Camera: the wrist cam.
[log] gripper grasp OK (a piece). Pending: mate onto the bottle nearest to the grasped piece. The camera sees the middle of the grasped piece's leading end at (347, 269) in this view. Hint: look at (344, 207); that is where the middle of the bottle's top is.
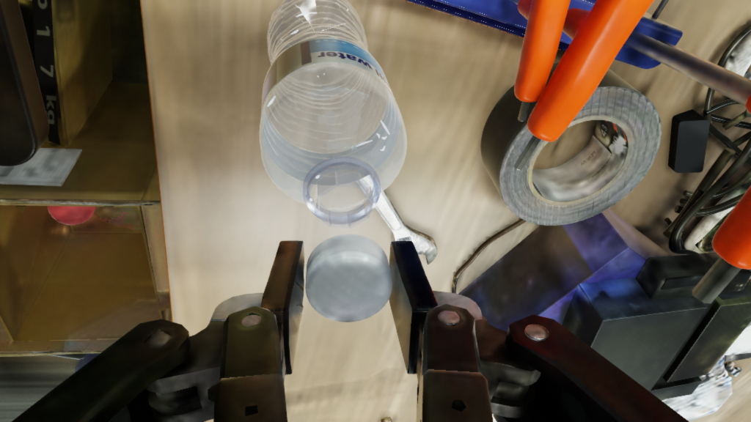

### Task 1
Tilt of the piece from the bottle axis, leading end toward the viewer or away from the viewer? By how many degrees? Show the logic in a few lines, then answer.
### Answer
If it were straight, the piece would be seen about 46° from end-on
It's seen about 37° from end-on
Its back end leans 46 - 37 = 9° toward the viewer, so its leading end points away from the viewer
=> Away, 9°
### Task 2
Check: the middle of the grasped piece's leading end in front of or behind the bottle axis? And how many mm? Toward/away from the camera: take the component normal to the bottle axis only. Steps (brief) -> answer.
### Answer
Leading end at (347, 269), bottle at (344, 207)
Gap along the axis ≈ 28.8 mm
Pushed straight on, it lands at (340, 212)
Its miss has a component of 4.7 px away from the viewer
Scale that way ≈ 2.14 px/mm
Offset = 4.7 / 2.14 = 2.2 mm
=> Behind, 2.2 mm
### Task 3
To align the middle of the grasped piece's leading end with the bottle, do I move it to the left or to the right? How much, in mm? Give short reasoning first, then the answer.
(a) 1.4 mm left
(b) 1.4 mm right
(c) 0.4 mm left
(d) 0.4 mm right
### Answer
Leading end at (347, 269), bottle at (344, 207)
Gap along the axis ≈ 28.8 mm
Pushed straight on, it lands at (340, 212)
Its miss has a component of 3.9 px to the left
Scale that way ≈ 2.77 px/mm
Offset = 3.9 / 2.77 = 1.4 mm
=> b
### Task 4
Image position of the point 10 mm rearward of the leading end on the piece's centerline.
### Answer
(348, 289)
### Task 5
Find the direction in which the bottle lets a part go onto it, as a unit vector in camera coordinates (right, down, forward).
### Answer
[-0.13, -0.63, 0.77]
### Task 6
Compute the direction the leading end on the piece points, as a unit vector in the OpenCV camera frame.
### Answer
[-0.07, -0.50, 0.86]
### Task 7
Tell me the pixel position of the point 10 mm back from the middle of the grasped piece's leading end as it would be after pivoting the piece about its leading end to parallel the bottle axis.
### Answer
(350, 293)
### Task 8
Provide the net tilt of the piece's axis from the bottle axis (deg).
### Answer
9°
